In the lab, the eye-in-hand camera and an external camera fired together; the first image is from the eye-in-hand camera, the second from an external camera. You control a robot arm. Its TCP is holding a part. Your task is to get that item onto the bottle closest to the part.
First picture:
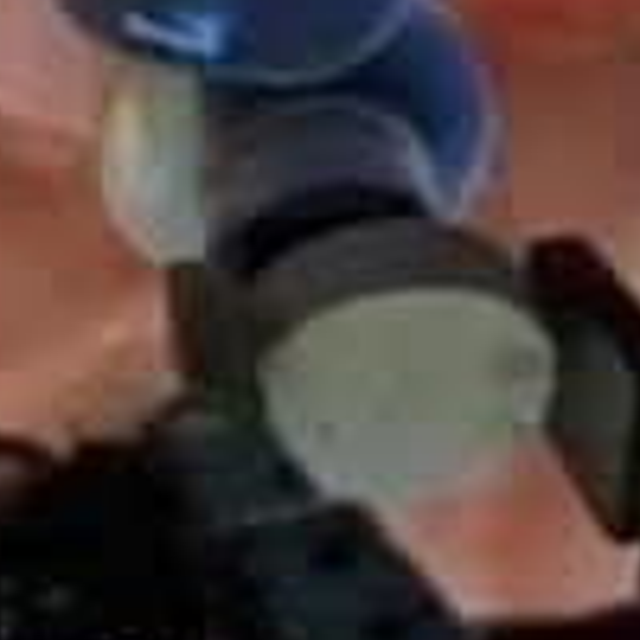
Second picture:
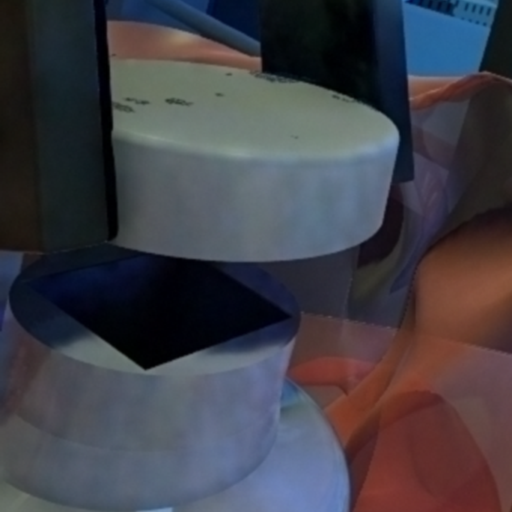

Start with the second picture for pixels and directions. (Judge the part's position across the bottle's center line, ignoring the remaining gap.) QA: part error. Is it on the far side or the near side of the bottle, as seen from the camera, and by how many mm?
Far side, 3.1 mm
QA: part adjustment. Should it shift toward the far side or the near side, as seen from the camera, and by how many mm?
Near side, 3.1 mm
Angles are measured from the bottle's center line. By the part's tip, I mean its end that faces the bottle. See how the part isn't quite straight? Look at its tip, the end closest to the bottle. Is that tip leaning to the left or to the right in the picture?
Right
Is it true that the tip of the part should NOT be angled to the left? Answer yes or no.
no
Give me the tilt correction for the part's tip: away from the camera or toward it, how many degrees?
Away from the camera, 2°
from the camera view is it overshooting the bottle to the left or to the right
to the right
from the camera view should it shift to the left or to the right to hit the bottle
to the left
